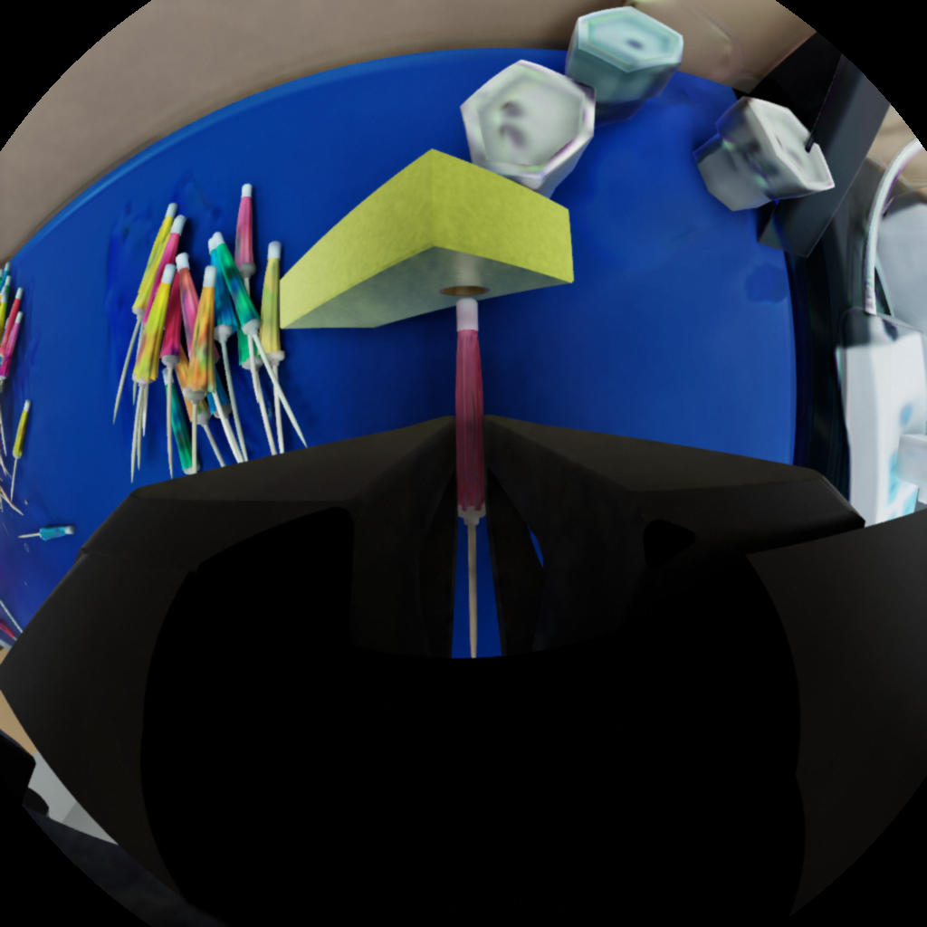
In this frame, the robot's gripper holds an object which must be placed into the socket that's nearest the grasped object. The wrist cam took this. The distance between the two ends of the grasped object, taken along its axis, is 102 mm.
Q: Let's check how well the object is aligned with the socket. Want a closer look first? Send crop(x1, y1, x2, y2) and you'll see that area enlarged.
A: crop(380, 270, 540, 430)
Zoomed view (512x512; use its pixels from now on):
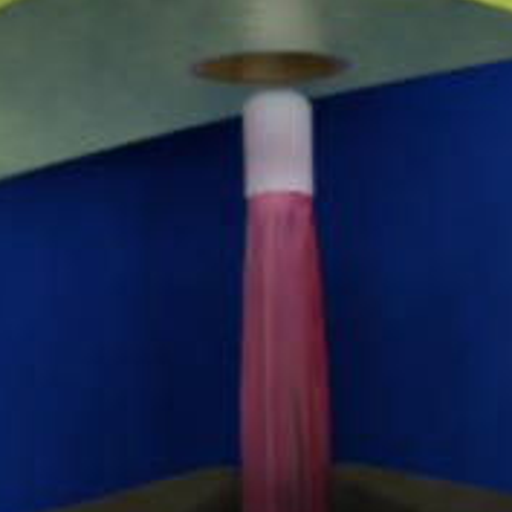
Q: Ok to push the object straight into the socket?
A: Not yet. Swing the object's rear end 4° farther from the camera, pivoting on its leading end. Then guide it straight in.
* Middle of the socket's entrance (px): (269,67)
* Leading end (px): (277,92)
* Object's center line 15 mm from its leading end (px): (281,284)
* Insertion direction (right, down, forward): [-0.03, -0.97, -0.23]
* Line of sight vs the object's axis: 74°
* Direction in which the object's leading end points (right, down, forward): [-0.02, -0.99, -0.16]
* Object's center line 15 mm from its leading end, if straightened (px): (282,285)
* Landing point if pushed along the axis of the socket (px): (276,72)
